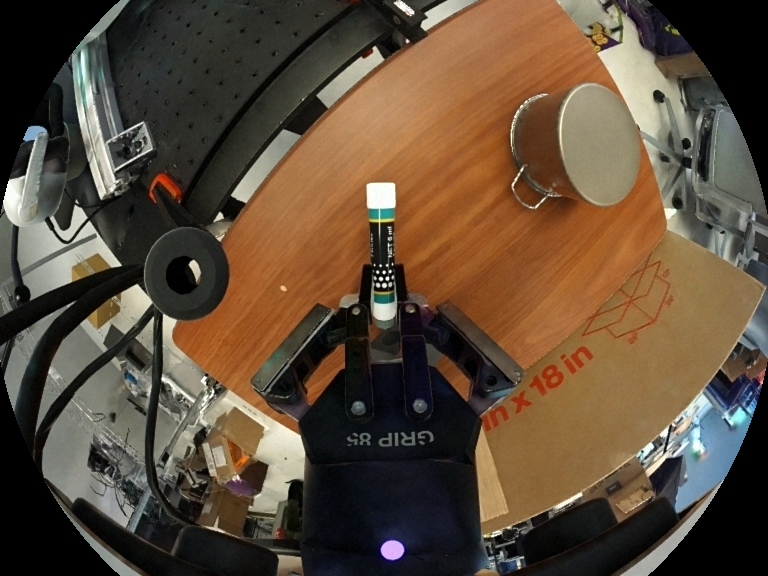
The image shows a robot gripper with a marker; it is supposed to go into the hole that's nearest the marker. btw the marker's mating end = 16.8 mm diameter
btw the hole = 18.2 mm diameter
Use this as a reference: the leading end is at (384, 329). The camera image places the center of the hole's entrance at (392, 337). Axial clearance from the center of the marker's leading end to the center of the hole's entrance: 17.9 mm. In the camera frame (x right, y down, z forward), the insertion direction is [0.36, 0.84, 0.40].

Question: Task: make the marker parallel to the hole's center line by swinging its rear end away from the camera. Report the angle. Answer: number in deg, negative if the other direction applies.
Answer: -1
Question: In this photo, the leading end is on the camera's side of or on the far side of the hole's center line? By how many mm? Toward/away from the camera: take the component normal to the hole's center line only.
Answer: 12.0 mm to the camera's side
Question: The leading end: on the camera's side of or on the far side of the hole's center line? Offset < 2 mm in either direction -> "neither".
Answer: camera's side
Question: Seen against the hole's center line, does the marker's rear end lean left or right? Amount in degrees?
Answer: 21 degrees right
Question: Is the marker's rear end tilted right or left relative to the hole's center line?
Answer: right
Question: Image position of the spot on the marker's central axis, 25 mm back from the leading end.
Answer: (383, 298)
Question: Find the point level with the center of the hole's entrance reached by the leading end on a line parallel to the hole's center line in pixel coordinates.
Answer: (393, 347)
